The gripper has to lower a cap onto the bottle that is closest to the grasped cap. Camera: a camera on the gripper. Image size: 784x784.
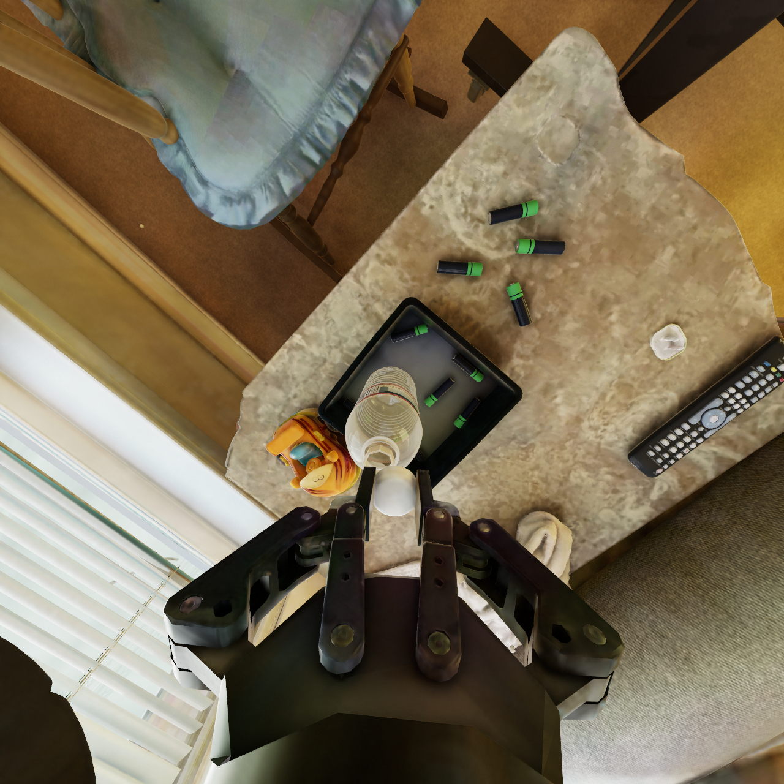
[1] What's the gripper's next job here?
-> Shift the cap 12 mm left and 4 mm farther from the camera. Then guide it straight on.

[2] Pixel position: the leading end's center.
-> [394, 486]

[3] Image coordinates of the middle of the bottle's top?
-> [378, 464]

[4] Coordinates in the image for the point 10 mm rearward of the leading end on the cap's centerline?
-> [394, 496]

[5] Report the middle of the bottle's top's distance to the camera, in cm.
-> 21.9 cm

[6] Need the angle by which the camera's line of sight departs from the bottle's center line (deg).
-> 29°

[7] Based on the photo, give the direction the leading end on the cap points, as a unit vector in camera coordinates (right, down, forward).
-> [0.03, -0.25, 0.97]

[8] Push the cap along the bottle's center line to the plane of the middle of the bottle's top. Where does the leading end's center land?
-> [396, 460]
